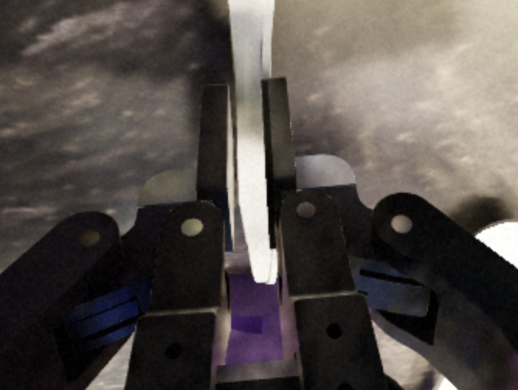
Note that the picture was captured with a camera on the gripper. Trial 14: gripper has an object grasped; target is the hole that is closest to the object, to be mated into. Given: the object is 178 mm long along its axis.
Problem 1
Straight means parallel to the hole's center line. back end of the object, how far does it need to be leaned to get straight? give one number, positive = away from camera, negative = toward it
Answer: +1.8°
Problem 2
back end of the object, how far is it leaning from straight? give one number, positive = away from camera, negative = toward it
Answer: -1.8°
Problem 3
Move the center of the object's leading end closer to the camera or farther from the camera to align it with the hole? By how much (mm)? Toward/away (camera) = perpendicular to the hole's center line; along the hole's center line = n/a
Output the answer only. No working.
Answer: Farther, 1 mm
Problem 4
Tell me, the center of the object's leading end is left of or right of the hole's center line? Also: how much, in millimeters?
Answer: Right, 4 mm
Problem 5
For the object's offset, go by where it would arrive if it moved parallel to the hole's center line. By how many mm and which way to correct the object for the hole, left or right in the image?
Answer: 4 mm left
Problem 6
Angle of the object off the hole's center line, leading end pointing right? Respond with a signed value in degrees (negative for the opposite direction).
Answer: 8.0
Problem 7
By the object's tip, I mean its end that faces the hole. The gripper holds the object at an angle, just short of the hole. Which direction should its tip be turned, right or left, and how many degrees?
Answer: Left, 8.0 degrees
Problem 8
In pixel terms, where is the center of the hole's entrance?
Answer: (244, 324)
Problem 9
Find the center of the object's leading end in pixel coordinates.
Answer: (265, 280)
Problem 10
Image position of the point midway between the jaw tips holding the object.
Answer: (248, 109)
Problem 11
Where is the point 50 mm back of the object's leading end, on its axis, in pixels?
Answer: (259, 158)
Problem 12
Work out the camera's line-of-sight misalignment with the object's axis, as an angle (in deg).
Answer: 38.2°
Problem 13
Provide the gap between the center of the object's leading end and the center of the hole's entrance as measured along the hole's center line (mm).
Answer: 24 mm
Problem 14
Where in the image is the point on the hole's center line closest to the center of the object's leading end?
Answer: (252, 275)
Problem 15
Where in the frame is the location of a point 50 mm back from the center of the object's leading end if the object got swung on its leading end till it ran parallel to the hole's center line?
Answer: (285, 157)
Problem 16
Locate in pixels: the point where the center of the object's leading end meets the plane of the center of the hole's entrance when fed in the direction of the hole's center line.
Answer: (257, 329)
